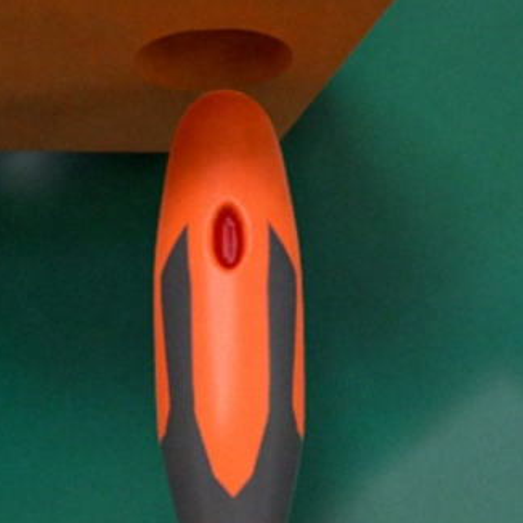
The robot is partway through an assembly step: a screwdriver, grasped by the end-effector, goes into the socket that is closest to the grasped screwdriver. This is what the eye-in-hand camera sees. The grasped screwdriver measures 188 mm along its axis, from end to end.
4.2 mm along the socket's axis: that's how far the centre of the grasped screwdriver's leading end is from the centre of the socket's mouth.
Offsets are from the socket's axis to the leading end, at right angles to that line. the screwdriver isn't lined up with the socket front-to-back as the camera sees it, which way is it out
back, away from the camera
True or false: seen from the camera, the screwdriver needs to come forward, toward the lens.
True
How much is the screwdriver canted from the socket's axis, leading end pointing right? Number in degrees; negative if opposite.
1
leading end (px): (224, 96)
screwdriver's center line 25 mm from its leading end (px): (227, 230)
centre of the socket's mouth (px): (212, 62)
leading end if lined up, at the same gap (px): (213, 87)
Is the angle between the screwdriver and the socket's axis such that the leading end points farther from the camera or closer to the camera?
farther
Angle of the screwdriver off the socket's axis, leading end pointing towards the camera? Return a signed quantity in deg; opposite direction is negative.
-11
